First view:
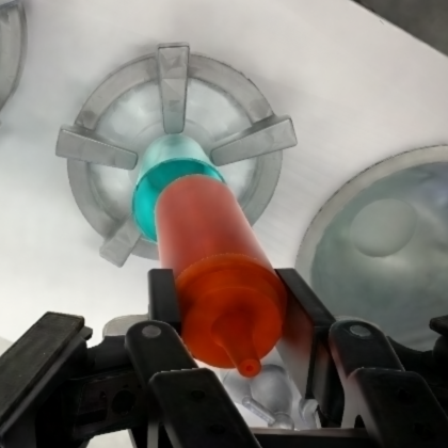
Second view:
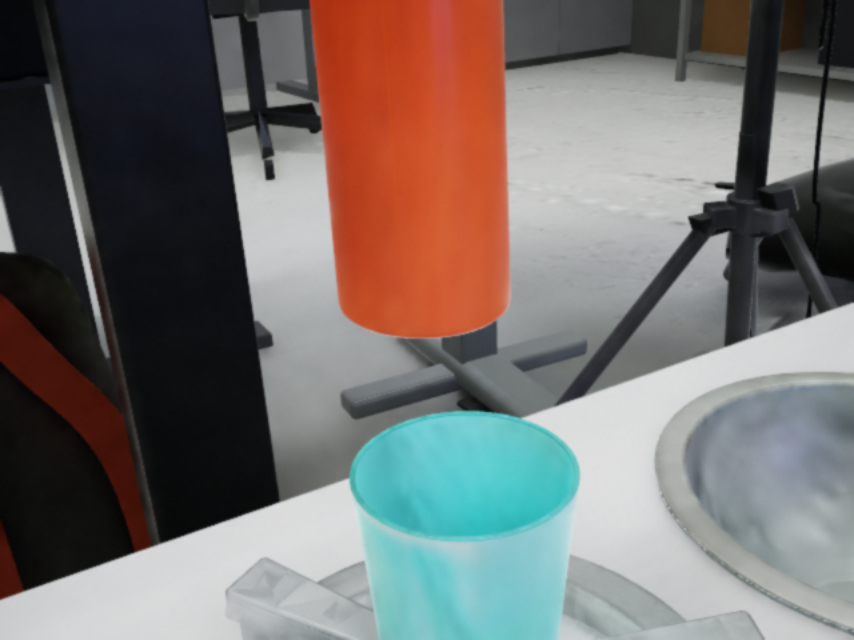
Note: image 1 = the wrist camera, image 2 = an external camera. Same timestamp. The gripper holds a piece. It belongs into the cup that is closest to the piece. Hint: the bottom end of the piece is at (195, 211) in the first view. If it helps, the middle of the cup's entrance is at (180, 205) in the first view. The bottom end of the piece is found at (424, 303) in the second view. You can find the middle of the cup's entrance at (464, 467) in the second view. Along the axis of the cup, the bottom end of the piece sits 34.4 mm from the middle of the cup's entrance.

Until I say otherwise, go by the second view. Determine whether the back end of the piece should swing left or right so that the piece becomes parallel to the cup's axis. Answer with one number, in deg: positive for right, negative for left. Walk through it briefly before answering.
Leading end at (424, 303)
50 mm back along its center line: (418, 51)
If it were straight, that would be at (412, 50)
The difference has a component of 6.1 px right
At about 5.52 px/mm, that's 6.1 / 5.52 = 1.1 mm
Its back end leans asin(1.1 / 50) = 1° that way, so its leading end points left
Final answer: -1
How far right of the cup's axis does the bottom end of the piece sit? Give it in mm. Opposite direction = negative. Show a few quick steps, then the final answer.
Leading end at (424, 303), cup at (464, 467)
Gap along the axis ≈ 34.4 mm
Pushed straight in, it lands at (431, 447)
Its miss has a component of 31.7 px left
Scale that way ≈ 4.65 px/mm
Offset = 31.7 / 4.65 = 6.8 mm
Final answer: -6.8
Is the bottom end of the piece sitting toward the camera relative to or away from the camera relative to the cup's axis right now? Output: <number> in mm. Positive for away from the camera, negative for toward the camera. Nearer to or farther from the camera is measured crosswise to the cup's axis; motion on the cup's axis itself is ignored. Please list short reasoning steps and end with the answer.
The second view: leading end at (424, 303), cup at (464, 467)
The first view: leading end at (195, 211), cup at (180, 205)
Let g be the gap along the axis, d the offset away from the second view's camera, and s the offset to the right in the second view
s ≈ -6.8 mm
In the second view it looks 33.3 mm out along the axis: 0.84 g + 0.55 d + 0.01 s = 33.3
In the first view it looks 5.5 mm across the axis (right is positive): 0.93 d + 0.36 s = 5.5
Solving: g = 34.1 mm, d = 8.5 mm
Final answer: 8.5
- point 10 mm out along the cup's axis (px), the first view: (182, 212)
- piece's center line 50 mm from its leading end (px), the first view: (206, 269)
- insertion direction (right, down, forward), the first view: [0.05, -0.43, 0.90]
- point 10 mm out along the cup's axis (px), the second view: (462, 426)
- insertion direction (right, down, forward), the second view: [0.04, 0.91, 0.41]
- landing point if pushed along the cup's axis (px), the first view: (188, 185)
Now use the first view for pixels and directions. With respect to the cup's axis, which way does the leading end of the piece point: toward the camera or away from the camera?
toward
